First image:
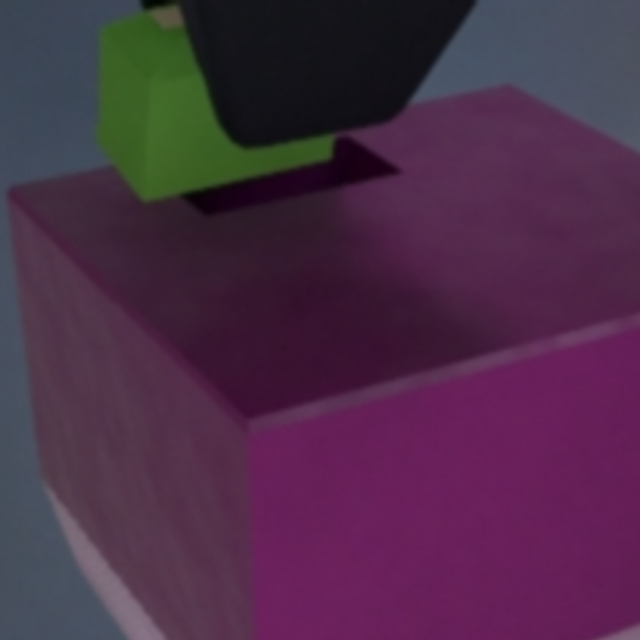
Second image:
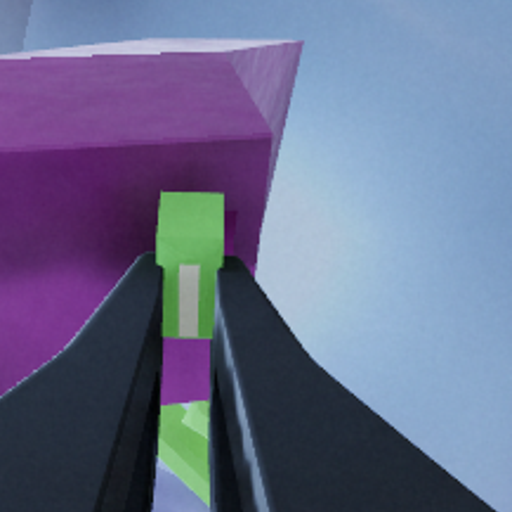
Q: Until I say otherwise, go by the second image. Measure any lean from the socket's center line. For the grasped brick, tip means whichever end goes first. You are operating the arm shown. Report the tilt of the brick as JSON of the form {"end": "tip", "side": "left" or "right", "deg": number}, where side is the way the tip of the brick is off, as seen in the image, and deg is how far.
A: {"end": "tip", "side": "right", "deg": 13}
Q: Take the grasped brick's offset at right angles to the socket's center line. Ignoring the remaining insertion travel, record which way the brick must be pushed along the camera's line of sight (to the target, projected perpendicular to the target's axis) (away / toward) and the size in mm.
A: Away, 7.2 mm
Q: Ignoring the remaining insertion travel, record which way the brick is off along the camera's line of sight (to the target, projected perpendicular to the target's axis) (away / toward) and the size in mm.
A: Toward, 7.2 mm
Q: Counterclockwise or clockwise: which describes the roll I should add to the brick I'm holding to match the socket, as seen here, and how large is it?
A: Clockwise, 3°.
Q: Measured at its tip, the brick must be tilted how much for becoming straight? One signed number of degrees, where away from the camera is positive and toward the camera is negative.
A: -4°
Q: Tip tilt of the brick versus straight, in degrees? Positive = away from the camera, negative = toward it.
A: +4°
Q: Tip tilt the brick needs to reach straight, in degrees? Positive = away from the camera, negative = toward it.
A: -4°
